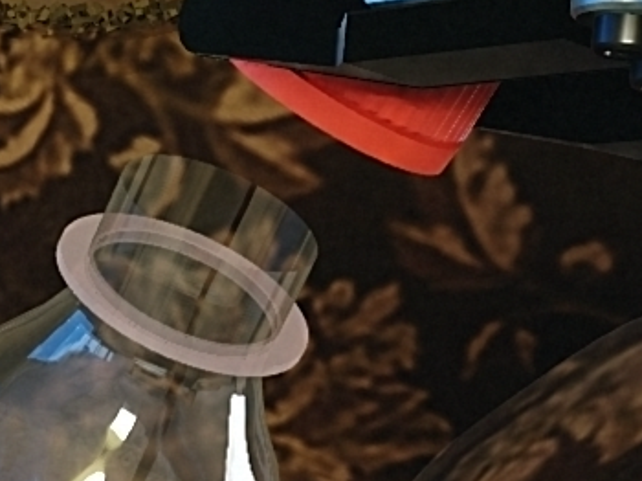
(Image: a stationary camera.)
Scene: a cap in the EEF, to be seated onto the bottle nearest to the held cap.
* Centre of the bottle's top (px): [185, 285]
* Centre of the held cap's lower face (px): [327, 97]
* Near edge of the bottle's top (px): [158, 341]
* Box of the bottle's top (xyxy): [60, 211, 309, 365]
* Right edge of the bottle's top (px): [308, 342]
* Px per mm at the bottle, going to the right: 8.3
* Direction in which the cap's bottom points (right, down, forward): [-0.49, 0.81, 0.32]
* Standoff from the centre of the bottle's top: 0.031 m
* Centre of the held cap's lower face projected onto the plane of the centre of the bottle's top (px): [222, 320]
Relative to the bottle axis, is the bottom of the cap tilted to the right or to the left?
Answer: Left
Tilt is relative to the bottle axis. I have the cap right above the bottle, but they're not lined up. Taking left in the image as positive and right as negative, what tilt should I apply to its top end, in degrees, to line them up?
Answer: 7.2°
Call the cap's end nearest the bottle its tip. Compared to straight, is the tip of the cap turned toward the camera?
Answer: Yes
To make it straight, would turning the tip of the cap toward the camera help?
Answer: No
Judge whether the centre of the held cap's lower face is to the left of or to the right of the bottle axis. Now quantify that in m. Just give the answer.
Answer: Right, 0.006 m
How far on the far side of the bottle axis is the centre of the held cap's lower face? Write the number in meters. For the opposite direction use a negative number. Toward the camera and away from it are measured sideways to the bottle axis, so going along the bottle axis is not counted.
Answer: -0.004
